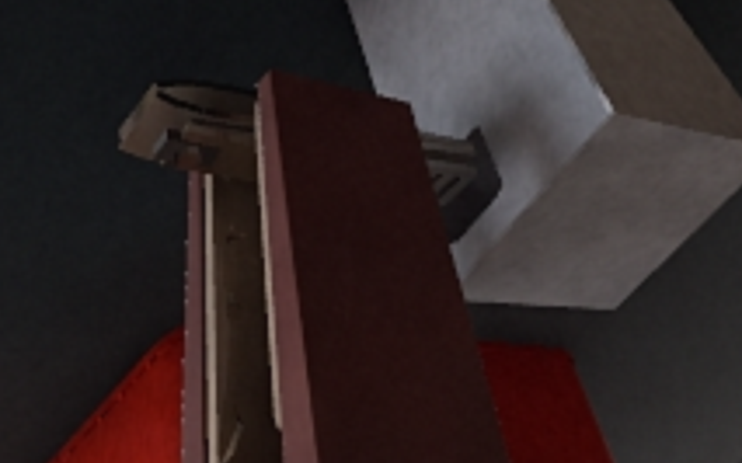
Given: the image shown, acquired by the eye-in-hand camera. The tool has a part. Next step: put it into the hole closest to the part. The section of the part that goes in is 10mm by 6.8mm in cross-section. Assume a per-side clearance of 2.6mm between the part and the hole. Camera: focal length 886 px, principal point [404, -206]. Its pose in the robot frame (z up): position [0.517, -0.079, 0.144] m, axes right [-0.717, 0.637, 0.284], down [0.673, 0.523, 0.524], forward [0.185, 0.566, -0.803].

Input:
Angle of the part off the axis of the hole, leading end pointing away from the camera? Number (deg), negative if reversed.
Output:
0

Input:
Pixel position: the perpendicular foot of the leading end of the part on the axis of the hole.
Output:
[452, 183]

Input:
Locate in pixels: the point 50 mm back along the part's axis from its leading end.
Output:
[167, 128]

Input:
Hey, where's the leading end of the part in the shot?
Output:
[460, 173]

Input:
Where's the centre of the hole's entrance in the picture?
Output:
[464, 185]

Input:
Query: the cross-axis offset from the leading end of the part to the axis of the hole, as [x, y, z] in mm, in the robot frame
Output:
[2.2, 0.6, 0.1]

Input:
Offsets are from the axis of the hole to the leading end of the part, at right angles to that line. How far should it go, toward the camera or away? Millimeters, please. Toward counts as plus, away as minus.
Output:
-2 mm

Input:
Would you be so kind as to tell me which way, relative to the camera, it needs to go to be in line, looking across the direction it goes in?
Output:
Away from the camera

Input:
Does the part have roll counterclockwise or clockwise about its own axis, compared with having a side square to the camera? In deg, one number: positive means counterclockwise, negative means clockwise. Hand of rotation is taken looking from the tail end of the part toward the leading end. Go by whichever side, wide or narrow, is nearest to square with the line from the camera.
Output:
36

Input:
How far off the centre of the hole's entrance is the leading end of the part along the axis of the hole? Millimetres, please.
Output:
2 mm

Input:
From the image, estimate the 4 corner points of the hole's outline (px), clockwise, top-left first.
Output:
[477, 123], [505, 188], [451, 249], [428, 182]

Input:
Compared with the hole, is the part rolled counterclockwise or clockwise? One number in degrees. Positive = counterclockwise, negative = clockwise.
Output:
-6

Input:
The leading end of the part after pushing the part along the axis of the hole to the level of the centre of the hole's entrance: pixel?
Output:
[472, 175]

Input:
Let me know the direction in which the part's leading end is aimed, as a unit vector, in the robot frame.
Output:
[-0.26, 0.97, 0.00]

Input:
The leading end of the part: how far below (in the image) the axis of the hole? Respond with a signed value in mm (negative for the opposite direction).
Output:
-2

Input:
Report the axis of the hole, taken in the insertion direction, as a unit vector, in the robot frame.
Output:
[-0.26, 0.97, 0.00]

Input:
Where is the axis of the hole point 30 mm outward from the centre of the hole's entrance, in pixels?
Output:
[305, 162]

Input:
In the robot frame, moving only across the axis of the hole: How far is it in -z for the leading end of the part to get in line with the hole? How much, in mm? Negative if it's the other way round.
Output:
0

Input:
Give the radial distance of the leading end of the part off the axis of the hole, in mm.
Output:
2 mm
